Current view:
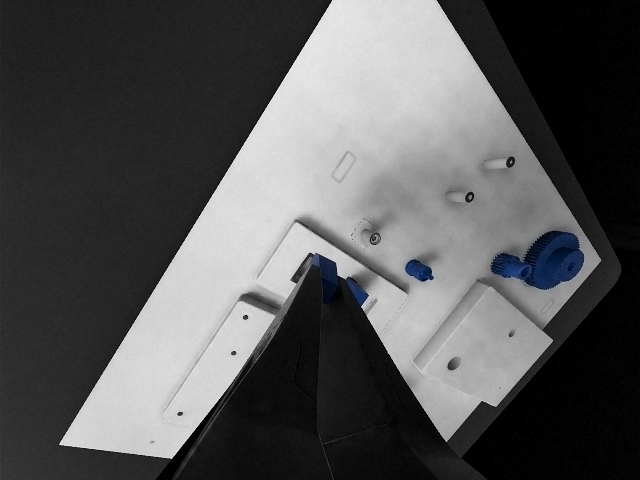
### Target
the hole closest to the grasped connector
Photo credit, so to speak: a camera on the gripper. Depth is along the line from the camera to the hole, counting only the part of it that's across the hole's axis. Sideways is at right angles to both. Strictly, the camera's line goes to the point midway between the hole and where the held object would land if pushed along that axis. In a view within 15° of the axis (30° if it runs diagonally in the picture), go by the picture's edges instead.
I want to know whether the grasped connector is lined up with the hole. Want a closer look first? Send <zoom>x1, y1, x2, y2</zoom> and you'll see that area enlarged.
<zoom>240, 210, 360, 330</zoom>
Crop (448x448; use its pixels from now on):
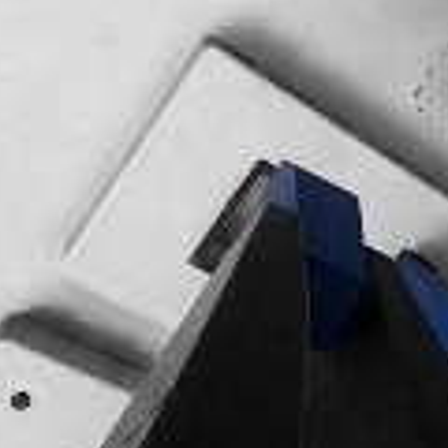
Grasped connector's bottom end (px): [272, 223]
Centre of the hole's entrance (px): [248, 223]
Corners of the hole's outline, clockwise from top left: [261, 172], [293, 191], [236, 273], [203, 256]
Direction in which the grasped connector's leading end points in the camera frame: [-0.21, -0.19, 0.96]
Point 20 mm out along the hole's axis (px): [269, 273]
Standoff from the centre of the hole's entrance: 30.5 mm
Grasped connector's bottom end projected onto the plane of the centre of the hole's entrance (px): [239, 155]
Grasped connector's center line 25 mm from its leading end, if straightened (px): [317, 314]
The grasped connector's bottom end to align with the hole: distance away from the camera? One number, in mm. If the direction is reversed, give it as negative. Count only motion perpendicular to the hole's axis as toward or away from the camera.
+13.2
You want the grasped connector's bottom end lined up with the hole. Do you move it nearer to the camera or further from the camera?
Further
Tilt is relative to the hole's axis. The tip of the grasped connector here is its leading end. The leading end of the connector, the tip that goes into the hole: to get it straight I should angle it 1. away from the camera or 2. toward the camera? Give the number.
2
